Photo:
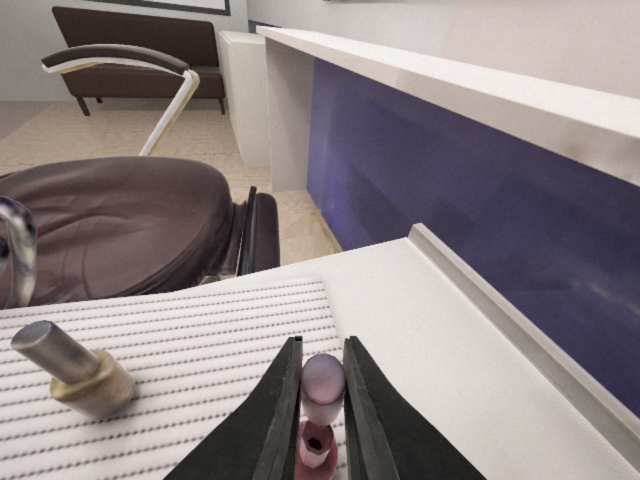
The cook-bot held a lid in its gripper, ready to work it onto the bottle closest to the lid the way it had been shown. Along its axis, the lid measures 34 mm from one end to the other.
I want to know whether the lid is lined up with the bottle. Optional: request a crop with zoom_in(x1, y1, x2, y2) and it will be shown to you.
zoom_in(230, 300, 410, 480)
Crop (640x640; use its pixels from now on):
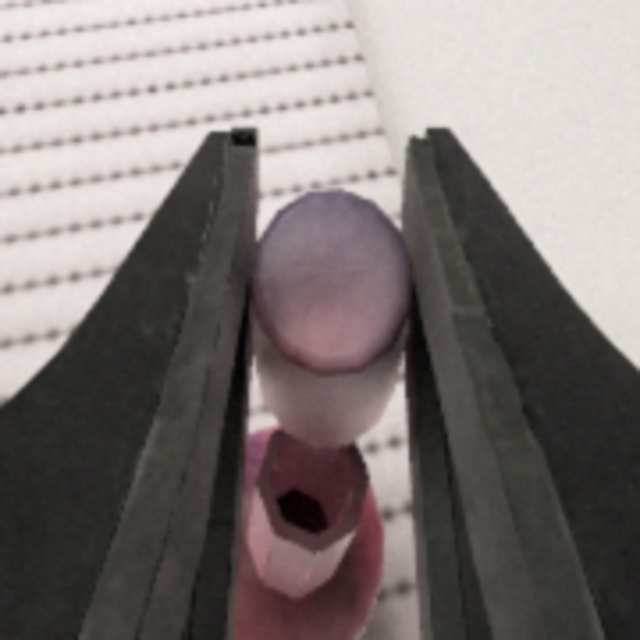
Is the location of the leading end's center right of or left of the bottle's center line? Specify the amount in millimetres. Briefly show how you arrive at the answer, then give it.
Leading end at (326, 359), bottle at (313, 478)
Gap along the axis ≈ 5.5 mm
Pushed straight on, it lands at (322, 375)
Its miss has a component of 8.7 px right
Scale that way ≈ 8.83 px/mm
Offset = 8.7 / 8.83 = 1.0 mm
Final answer: 1.0 mm right
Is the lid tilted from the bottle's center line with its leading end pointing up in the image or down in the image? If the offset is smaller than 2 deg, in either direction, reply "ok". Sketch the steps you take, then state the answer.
Leading end at (326, 359)
30 mm back along its center line: (331, 284)
If it were straight, that would be at (356, 250)
The difference has a component of 34.4 px down in the image
At about 11.81 px/mm, that's 34.4 / 11.81 = 2.9 mm
Its tail end leans asin(2.9 / 30) = 6° that way, so its leading end points up in the image
Final answer: Up
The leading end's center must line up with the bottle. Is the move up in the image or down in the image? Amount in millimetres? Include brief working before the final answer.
Leading end at (326, 359), bottle at (313, 478)
Gap along the axis ≈ 5.5 mm
Pushed straight on, it lands at (322, 375)
Its miss has a component of 103.9 px up in the image
Scale that way ≈ 10.59 px/mm
Offset = 103.9 / 10.59 = 9.8 mm
Final answer: 9.8 mm down
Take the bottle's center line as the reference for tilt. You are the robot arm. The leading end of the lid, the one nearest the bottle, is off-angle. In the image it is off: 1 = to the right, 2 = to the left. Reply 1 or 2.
1
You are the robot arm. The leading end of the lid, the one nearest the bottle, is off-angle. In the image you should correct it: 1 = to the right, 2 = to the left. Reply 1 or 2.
2
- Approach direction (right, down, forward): [-0.09, 0.75, 0.65]
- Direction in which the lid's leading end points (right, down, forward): [-0.01, 0.69, 0.73]
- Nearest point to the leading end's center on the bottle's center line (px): (317, 466)
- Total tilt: 7 deg
